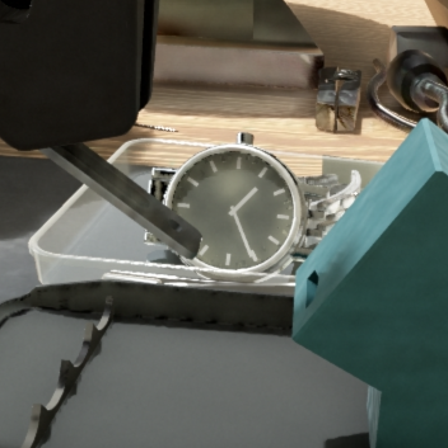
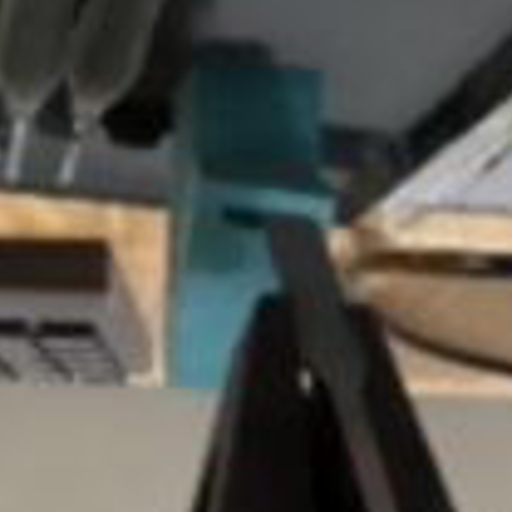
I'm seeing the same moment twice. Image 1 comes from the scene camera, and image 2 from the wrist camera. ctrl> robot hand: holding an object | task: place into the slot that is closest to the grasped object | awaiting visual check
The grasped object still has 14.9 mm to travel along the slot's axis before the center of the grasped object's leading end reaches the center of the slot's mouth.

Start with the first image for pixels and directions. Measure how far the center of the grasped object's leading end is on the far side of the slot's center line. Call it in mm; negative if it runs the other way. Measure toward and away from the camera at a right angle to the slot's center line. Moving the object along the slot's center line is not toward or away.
4
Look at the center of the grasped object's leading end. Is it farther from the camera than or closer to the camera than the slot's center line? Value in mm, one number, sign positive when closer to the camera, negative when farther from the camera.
-4
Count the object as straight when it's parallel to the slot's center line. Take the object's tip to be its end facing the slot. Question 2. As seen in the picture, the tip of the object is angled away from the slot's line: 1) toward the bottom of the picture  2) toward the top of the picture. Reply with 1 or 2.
1
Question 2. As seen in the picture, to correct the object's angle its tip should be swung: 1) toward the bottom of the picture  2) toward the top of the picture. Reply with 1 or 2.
2
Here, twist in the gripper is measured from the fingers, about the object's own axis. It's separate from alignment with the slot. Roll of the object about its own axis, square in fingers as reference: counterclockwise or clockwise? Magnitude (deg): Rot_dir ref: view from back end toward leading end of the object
0°
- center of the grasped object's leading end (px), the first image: [198, 247]
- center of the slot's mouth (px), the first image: [312, 286]
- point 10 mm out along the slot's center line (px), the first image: [249, 247]
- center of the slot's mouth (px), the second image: [251, 220]
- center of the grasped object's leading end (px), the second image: [288, 217]
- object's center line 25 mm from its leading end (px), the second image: [318, 313]
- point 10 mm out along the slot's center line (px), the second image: [259, 243]
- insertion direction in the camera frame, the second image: [-0.18, -0.29, 0.94]
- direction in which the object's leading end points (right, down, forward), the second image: [-0.17, -0.40, 0.90]
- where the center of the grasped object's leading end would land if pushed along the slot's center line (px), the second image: [274, 185]
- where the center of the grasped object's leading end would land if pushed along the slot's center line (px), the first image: [291, 303]
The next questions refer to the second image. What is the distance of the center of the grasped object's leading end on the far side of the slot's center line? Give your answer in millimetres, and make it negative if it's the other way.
-3
